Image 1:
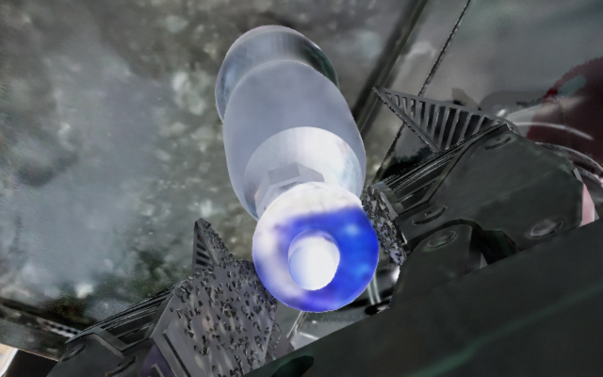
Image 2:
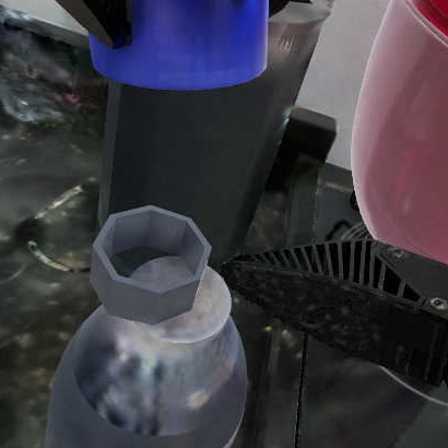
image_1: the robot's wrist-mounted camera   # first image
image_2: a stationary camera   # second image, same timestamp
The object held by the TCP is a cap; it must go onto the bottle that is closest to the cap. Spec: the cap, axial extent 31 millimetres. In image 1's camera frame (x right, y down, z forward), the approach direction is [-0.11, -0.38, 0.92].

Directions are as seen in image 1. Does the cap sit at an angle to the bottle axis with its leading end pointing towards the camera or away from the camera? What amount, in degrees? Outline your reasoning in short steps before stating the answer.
If it were straight, the cap would be seen about 28° from end-on
It's seen about 11° from end-on
Its tail end leans 28 - 11 = 17° towards the camera, so its leading end points away from the camera
=> Away, 17°
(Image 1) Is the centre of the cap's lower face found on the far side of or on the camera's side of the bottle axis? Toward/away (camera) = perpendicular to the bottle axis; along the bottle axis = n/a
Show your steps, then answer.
Image 1: leading end at x=317, y=239, bottle at x=296, y=213
Image 2: leading end at x=182, y=63, bottle at x=155, y=246
Let g be the gap along the axis, d the offset away from image 1's camera, and s the offset to the right in image 1
s ≈ 3.8 mm
In image 1 it looks 7.8 mm out along the axis: 0.43 g + 0.9 d - 0.02 s = 7.8
In image 2 it looks 32.6 mm out along the axis: 0.66 g - 0.64 d + 0.39 s = 32.6
Solving: g = 38.0 mm, d = -9.4 mm
=> Camera's side
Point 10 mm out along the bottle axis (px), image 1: x=299, y=227
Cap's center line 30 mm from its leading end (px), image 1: x=312, y=266
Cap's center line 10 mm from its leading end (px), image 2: x=178, y=2
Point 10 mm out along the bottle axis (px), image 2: x=161, y=213
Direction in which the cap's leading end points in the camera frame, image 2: [-0.06, 0.83, 0.55]
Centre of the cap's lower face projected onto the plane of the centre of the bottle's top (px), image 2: x=154, y=212
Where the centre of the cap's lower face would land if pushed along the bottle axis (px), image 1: x=301, y=183
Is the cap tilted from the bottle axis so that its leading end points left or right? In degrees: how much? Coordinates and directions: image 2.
Right, 14°
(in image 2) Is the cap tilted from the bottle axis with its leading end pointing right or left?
Right
